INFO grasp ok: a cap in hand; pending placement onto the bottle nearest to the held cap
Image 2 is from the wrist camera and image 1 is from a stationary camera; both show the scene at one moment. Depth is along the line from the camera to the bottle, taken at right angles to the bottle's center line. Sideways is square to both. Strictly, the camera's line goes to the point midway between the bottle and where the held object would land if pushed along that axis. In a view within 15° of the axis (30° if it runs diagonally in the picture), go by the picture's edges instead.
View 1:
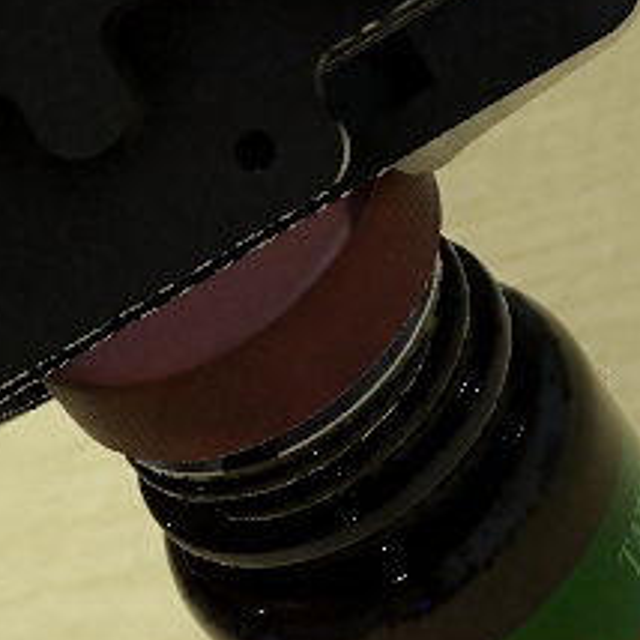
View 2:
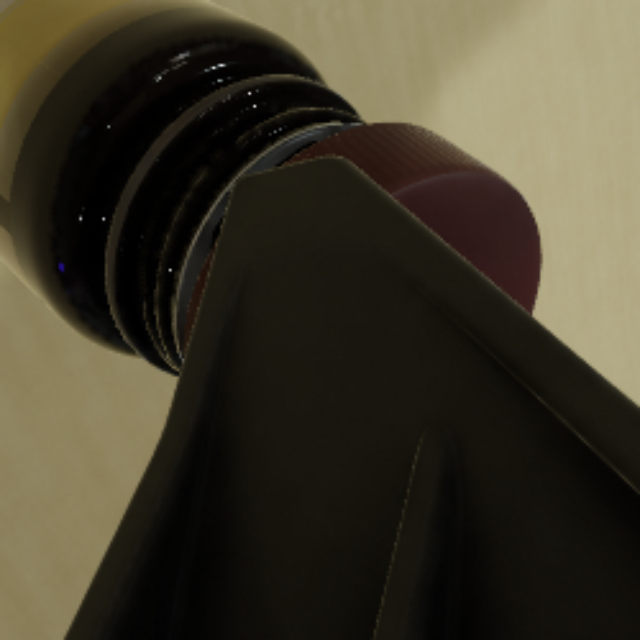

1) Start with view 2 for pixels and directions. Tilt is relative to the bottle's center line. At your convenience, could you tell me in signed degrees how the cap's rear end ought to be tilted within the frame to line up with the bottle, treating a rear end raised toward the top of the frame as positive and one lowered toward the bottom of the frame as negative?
+4°
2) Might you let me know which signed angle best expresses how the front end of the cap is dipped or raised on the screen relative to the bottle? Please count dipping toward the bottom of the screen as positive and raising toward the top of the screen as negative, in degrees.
-4°
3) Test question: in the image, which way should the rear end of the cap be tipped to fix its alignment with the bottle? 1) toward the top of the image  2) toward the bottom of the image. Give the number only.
1
